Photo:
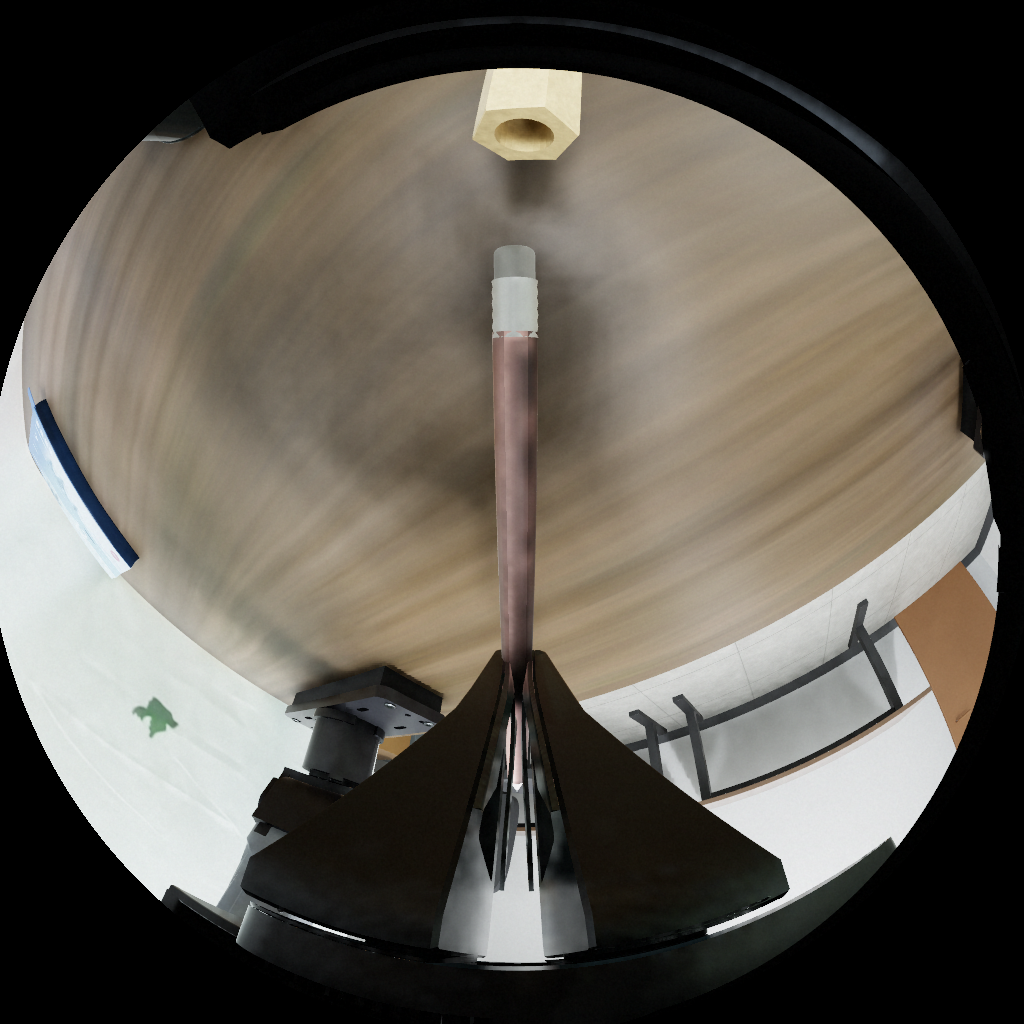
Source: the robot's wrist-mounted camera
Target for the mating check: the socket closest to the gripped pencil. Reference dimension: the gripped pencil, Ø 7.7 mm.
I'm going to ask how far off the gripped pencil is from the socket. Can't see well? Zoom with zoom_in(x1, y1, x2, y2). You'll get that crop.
zoom_in(280, 30, 690, 440)
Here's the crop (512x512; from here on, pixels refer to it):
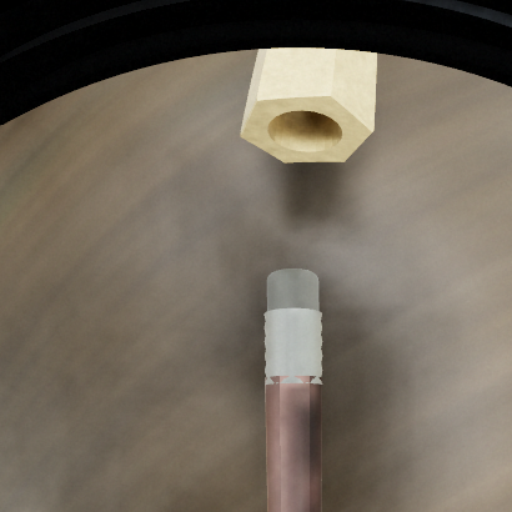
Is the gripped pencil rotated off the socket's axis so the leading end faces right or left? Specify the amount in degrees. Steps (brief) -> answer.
Leading end at [292, 273]
30 mm back along its center line: [294, 484]
If it were straight, that would be at [272, 486]
The difference has a component of 22.7 px right
At about 7.34 px/mm, that's 22.7 / 7.34 = 3.1 mm
Its tail end leans asin(3.1 / 30) = 6° that way, so its leading end points left
So: 6 deg left
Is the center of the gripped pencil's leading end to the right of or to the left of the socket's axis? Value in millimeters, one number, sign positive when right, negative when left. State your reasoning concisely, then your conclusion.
Leading end at [292, 273], socket at [304, 132]
Gap along the axis ≈ 26.9 mm
Pushed straight in, it lands at [308, 132]
Its miss has a component of 3.9 px right
Scale that way ≈ 6.79 px/mm
Offset = 3.9 / 6.79 = 0.6 mm
So: 0.6
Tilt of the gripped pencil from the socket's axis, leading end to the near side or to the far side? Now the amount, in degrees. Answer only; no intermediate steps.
6 deg to the near side
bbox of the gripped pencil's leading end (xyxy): [266, 266, 318, 279]
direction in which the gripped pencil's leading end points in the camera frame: [-0.01, -0.91, -0.42]
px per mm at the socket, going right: 6.8
